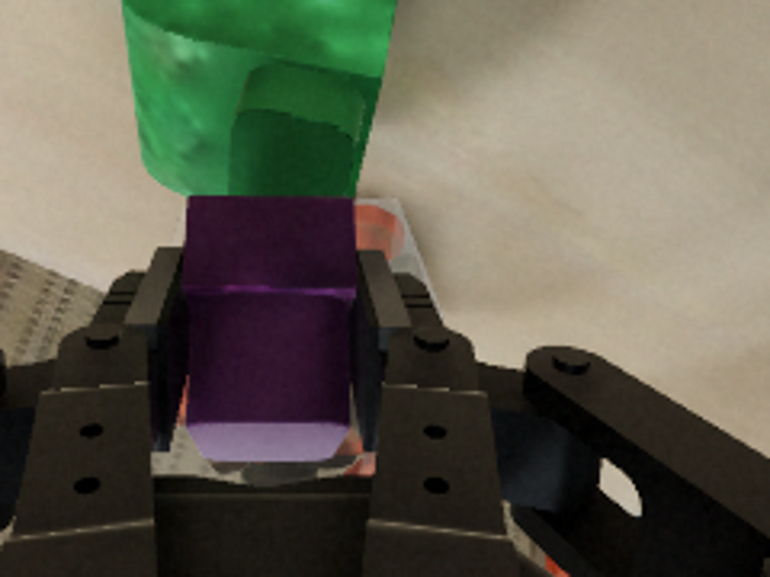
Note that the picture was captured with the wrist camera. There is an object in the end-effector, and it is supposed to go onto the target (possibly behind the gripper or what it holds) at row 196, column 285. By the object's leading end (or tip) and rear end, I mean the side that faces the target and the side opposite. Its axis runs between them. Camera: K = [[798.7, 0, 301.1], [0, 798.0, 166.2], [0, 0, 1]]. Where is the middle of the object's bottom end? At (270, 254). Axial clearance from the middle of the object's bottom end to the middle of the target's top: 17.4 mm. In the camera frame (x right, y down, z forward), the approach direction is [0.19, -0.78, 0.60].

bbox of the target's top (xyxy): [227, 112, 354, 264]
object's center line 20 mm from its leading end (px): (269, 346)
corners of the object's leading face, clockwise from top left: (186, 194), (355, 196), (330, 297), (208, 296)
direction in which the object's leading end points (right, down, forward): [-0.01, -0.90, 0.44]
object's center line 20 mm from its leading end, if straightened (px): (249, 338)
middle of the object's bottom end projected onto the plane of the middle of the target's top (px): (286, 190)
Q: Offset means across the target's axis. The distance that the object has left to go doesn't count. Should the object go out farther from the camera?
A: Yes
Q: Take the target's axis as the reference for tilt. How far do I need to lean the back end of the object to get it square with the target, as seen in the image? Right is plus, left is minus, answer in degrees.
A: -13°
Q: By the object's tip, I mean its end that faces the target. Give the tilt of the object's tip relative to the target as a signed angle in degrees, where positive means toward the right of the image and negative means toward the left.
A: -13°
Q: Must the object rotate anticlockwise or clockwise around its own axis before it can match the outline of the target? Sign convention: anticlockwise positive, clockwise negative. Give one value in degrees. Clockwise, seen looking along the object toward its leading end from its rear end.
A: -1
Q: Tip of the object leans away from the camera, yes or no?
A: No
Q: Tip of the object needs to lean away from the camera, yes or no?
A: Yes
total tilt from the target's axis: 16°
